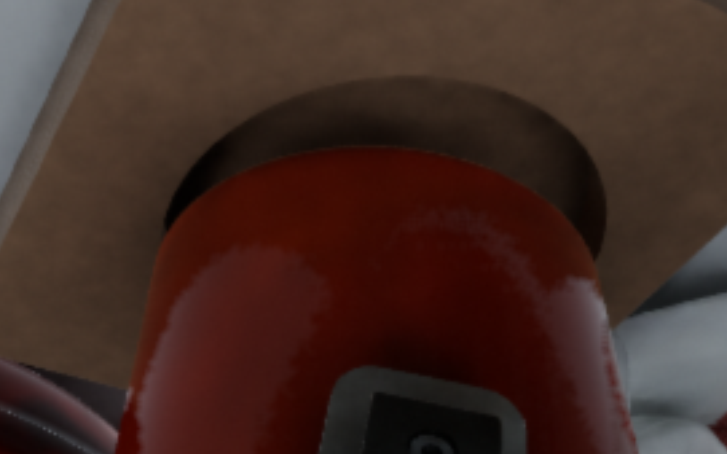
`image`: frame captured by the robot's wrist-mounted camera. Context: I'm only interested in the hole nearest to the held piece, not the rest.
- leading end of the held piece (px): [370, 286]
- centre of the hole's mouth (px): [382, 250]
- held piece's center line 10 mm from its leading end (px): [370, 332]
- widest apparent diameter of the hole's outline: 448 px
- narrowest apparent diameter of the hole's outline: 303 px
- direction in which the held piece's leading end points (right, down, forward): [0.09, -0.66, 0.75]
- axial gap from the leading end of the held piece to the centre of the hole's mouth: 0.007 m
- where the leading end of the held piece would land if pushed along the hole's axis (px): [365, 257]
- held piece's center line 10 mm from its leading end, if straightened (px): [377, 330]
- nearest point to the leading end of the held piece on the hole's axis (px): [387, 280]

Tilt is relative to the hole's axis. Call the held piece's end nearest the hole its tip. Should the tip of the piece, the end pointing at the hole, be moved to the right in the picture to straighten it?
No

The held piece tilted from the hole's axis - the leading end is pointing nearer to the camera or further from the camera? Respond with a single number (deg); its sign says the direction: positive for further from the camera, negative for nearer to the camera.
-3
